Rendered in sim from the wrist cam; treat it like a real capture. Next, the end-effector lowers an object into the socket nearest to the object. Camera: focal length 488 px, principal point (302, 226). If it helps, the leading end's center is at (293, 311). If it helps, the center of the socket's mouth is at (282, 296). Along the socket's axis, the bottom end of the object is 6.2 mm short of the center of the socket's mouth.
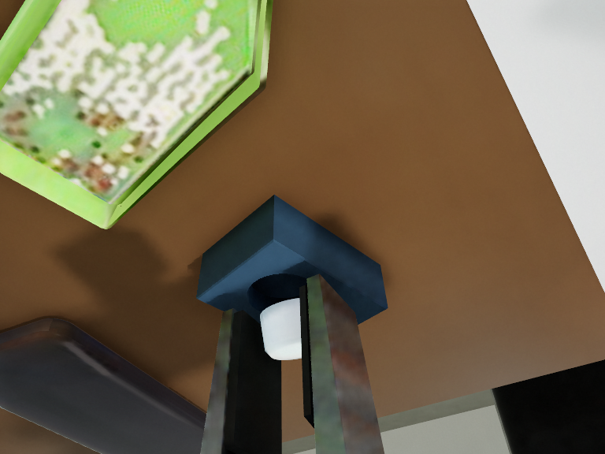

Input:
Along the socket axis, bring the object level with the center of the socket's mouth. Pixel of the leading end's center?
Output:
(293, 295)
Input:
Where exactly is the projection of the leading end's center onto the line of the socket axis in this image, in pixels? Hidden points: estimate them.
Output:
(282, 311)
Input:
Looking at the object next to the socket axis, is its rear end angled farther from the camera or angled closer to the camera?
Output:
Farther
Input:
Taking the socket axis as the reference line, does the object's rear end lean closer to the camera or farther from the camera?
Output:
Farther
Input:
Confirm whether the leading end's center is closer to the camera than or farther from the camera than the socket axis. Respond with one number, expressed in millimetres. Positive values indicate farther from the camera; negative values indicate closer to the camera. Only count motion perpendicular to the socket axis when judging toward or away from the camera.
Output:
-0.4
